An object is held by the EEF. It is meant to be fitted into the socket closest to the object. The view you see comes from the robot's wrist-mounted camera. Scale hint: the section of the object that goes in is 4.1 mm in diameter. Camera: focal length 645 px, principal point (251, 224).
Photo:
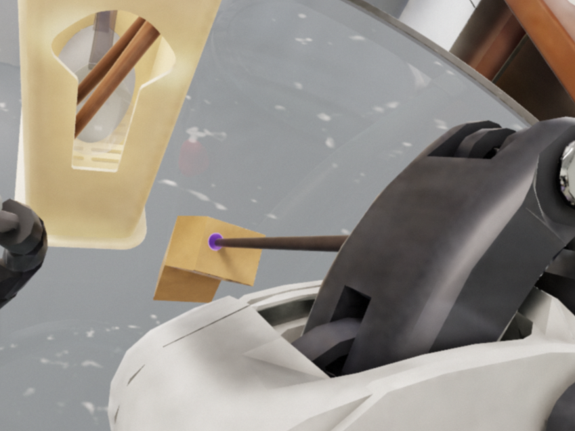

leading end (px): (217, 242)
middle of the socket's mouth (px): (215, 241)
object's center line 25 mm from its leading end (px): (251, 243)
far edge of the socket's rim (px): (222, 242)
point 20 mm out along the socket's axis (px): (240, 243)
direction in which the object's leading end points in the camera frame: [-0.58, 0.02, 0.82]
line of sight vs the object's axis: 32°
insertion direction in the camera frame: [-0.52, -0.02, 0.85]

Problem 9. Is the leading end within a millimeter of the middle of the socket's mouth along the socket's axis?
yes
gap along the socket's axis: 0.1 mm
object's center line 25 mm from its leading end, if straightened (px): (247, 245)
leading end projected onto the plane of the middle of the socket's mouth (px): (217, 242)

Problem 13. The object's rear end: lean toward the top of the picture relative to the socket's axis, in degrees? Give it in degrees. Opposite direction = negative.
3

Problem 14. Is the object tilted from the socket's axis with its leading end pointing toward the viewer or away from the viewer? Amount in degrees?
4° toward

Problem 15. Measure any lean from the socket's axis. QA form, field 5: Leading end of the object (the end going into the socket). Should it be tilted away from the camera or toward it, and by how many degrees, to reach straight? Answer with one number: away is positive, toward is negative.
4°

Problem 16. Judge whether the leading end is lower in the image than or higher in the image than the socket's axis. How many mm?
0.4 mm lower

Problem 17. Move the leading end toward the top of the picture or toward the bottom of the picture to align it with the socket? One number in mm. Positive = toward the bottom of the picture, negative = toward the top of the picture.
-0.4
